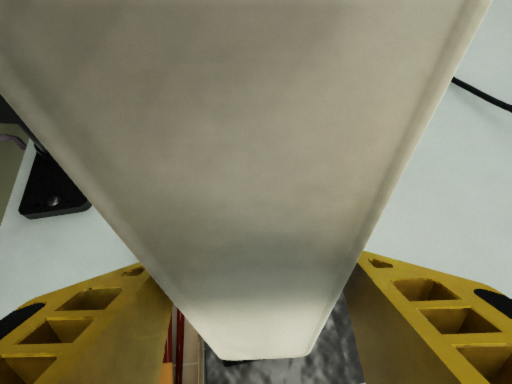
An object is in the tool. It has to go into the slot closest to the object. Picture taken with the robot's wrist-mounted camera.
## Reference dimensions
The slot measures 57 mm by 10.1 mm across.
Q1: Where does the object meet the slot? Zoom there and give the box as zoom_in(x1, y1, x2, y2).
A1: zoom_in(80, 74, 390, 384)
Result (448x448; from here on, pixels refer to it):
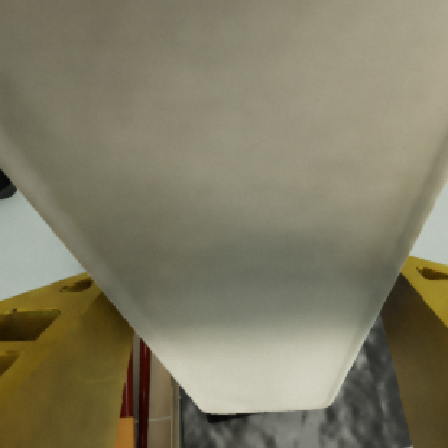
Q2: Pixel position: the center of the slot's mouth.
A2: [265, 400]
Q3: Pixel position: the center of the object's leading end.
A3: [266, 402]
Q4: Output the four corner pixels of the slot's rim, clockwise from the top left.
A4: [204, 400], [320, 378], [325, 401], [207, 424]
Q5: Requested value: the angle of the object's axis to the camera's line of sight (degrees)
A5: 10
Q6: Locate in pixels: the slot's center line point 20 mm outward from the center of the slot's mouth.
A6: [264, 396]
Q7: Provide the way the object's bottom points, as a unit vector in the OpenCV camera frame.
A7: [0.05, 0.62, 0.79]
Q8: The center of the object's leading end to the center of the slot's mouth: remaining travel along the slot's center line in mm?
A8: Can't tell exactly from nearly end-on: roughly 19 to 43 mm. A look from the side would settle it.
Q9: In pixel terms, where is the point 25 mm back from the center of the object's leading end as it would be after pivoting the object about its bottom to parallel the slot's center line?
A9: [265, 396]
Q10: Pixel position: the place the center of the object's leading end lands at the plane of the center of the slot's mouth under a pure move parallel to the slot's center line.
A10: [266, 407]
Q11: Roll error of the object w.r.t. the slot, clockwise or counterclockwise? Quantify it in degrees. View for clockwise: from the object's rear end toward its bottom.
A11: 7° clockwise
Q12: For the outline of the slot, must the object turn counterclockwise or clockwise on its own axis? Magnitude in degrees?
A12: 7° counterclockwise
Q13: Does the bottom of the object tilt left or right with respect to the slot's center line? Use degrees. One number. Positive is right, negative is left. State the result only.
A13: 1
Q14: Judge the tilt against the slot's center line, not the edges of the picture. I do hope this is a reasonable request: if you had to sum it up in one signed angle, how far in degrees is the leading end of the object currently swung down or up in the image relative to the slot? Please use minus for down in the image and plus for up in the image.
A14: -5°
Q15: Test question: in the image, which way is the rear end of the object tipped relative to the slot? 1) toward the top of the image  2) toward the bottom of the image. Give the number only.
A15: 1
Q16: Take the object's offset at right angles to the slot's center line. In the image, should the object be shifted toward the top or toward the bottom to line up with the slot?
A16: Toward the top
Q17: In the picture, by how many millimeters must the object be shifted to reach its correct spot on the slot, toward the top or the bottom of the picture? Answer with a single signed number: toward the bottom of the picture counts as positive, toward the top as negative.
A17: -2.8 mm
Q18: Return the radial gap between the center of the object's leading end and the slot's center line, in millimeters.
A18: 2.8
